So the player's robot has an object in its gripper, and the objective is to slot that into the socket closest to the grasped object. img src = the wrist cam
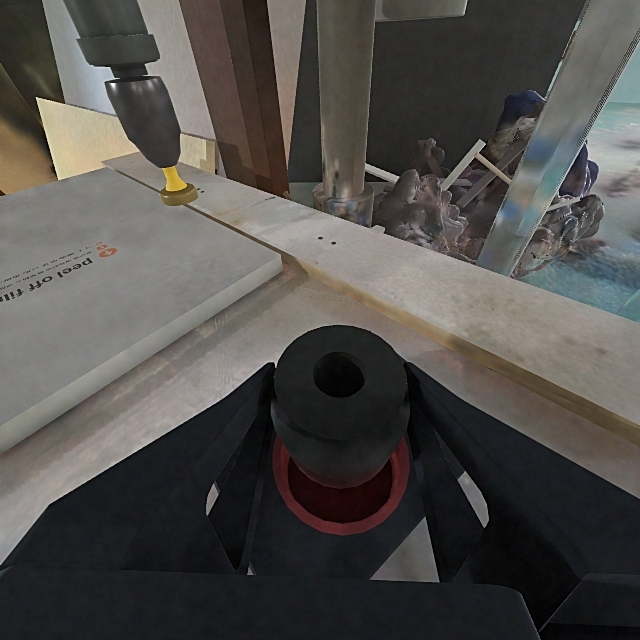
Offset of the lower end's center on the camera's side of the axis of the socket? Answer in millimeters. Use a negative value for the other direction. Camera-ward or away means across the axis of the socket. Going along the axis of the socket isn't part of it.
-9.1
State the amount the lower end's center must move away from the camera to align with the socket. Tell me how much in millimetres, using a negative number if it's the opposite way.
-9.1
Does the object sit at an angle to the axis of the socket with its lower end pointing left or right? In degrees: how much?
0 degrees
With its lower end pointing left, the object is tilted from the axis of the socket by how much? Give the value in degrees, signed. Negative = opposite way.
0
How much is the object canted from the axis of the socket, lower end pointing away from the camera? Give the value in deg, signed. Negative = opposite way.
0
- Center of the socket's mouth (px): (339, 450)
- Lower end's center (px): (338, 428)
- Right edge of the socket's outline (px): (400, 453)
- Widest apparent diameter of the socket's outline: 128 px
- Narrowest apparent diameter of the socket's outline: 120 px
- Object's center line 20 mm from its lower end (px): (339, 408)
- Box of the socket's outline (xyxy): [280, 395, 401, 523]
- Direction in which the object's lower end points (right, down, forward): [0.05, 0.69, 0.72]
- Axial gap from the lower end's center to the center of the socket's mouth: 1.1 mm
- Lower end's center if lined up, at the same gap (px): (339, 449)
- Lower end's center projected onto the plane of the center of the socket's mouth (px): (338, 429)
